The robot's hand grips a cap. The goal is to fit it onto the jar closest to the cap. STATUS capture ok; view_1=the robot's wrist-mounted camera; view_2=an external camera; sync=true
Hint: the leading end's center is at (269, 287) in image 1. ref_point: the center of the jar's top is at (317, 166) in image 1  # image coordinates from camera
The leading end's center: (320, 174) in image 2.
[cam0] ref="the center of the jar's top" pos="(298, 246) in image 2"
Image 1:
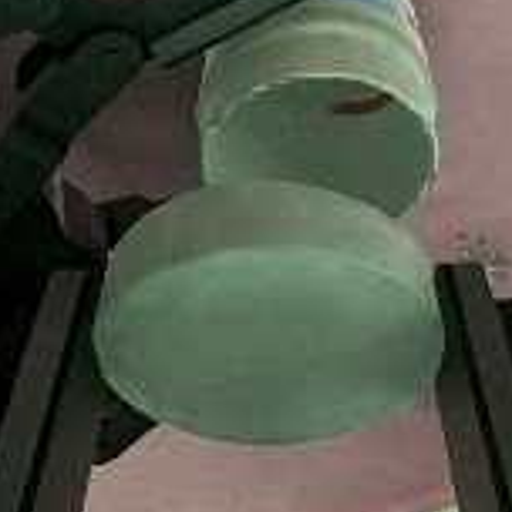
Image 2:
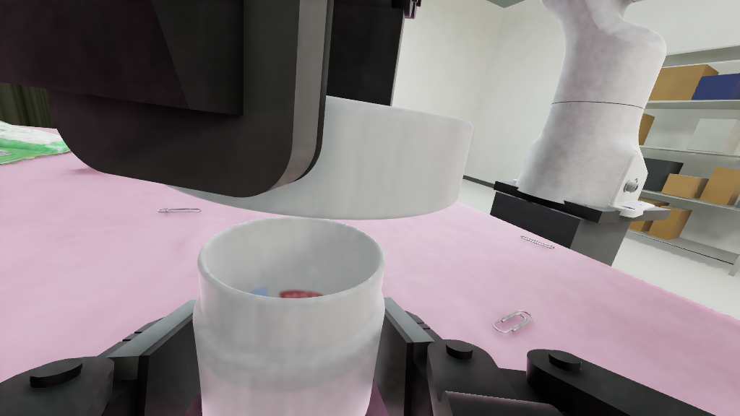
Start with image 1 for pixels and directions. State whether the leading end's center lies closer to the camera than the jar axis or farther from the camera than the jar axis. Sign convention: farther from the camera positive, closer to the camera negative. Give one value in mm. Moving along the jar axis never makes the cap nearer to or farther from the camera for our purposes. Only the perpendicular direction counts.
7
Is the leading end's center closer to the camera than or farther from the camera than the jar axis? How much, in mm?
Farther, 7 mm
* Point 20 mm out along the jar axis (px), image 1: (320, 252)
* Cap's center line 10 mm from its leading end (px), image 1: (268, 342)
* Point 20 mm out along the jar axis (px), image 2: (302, 170)
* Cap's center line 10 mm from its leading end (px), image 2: (324, 123)
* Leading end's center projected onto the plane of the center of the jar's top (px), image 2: (312, 267)
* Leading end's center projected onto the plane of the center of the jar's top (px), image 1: (273, 193)
